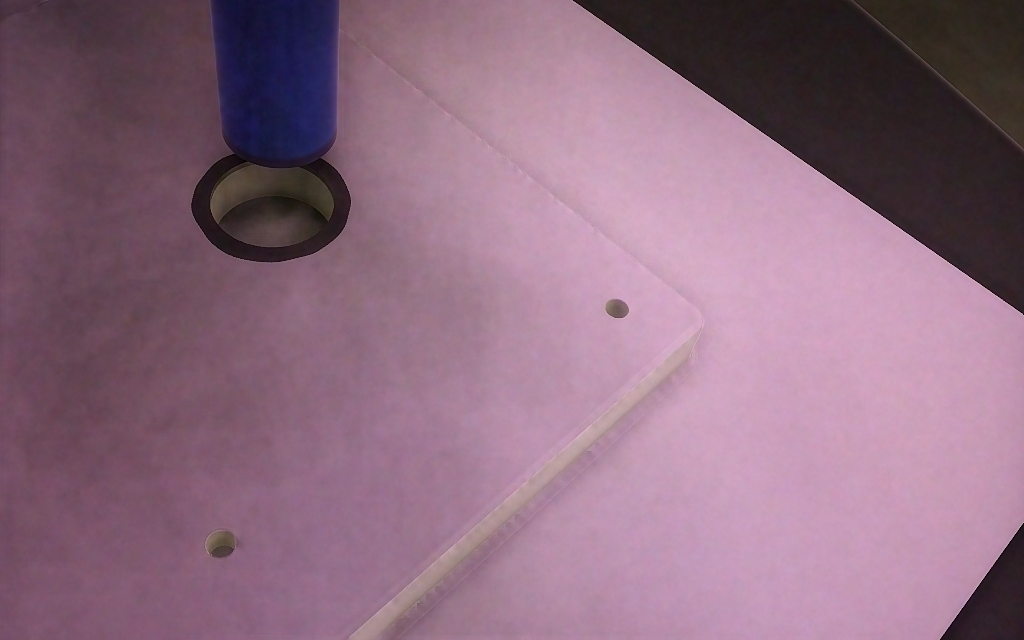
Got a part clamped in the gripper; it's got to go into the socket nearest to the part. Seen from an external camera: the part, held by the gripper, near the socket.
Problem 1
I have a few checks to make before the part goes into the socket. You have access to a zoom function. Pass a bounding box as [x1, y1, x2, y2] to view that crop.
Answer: [120, 0, 460, 340]
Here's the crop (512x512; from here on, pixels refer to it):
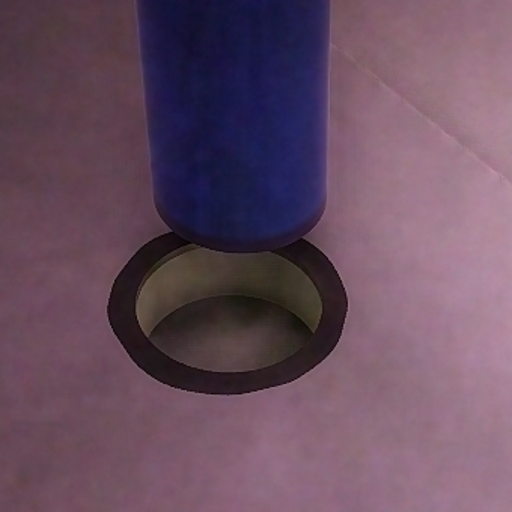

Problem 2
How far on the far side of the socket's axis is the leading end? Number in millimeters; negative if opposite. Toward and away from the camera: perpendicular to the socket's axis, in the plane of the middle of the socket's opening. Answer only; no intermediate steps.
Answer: 8.8

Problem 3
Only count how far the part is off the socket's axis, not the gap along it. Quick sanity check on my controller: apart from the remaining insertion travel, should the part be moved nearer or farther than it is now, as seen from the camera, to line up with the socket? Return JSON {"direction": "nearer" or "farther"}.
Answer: {"direction": "nearer"}

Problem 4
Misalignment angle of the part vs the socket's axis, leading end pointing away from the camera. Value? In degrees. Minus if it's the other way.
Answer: 0

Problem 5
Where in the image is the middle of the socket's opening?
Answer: (229, 302)

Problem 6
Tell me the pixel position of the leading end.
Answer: (241, 196)

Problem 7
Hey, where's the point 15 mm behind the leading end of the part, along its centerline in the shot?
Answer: (236, 69)

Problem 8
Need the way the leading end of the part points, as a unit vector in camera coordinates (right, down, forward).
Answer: [-0.14, 0.60, 0.79]

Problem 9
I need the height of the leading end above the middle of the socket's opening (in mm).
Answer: 5.2

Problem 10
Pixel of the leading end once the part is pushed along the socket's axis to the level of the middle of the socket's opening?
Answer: (242, 236)

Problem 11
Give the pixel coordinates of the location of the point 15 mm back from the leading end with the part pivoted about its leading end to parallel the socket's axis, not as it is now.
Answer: (236, 69)
